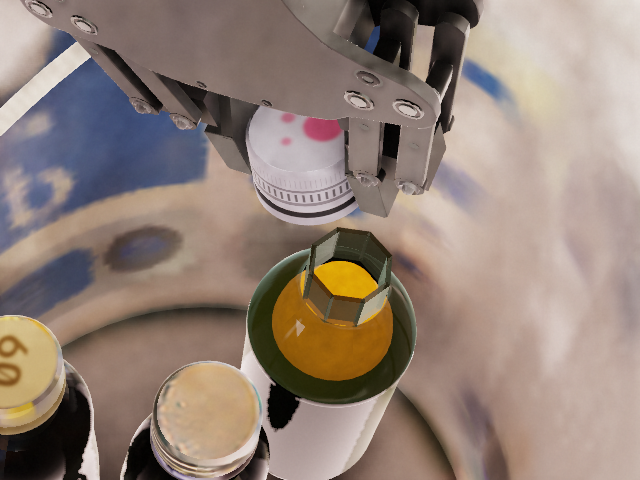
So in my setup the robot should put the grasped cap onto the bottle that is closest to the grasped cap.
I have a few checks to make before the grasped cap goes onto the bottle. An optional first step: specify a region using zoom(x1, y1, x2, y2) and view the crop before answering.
zoom(140, 90, 450, 400)
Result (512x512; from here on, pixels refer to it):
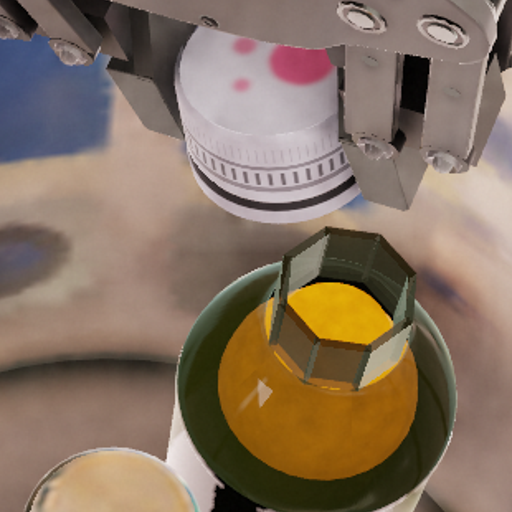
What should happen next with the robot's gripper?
Tilt the grasped cap's rear end 14° right and 4° closer to the camera, pivoting on its bottom. Shift the grasped cap 15.1 mm right and 1.4 mm closer to the camera. Then guide it straight on.
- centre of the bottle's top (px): [347, 287]
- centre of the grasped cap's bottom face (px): [286, 144]
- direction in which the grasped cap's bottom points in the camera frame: [0.10, 0.59, 0.80]
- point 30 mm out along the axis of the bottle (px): [378, 195]
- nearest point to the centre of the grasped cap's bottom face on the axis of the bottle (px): [383, 179]
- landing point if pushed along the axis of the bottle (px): [260, 255]
